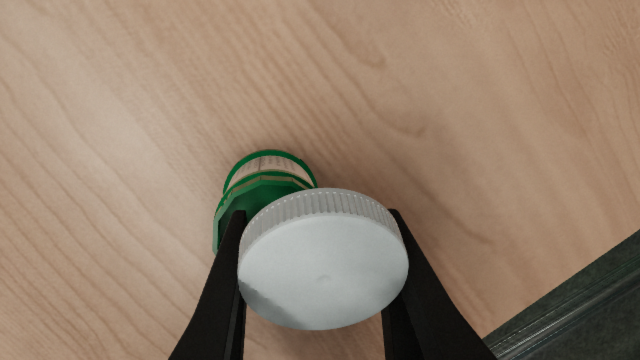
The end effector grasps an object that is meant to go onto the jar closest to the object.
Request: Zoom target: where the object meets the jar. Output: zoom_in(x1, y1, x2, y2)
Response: zoom_in(190, 30, 520, 360)
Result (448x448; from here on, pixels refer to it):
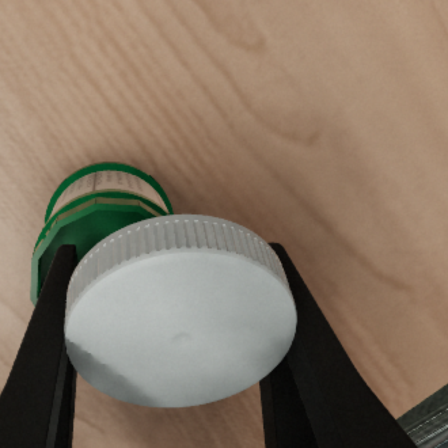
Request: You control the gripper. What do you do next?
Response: Tilt the object's rear end 5° to the right and 23° nearer to the camera, pivoting on its leading end. Shift the object 12.2 mm to the left. Then guide it straight on.
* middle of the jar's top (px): (112, 282)
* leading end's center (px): (177, 301)
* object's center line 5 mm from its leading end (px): (180, 322)
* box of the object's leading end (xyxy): [67, 214, 285, 370]
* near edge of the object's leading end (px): (161, 216)
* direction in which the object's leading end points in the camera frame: [-0.09, -0.58, 0.81]
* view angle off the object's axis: 47°
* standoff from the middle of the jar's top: 16.0 mm
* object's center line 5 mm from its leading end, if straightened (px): (181, 312)
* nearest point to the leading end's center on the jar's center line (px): (113, 313)
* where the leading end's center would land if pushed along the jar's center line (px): (167, 272)
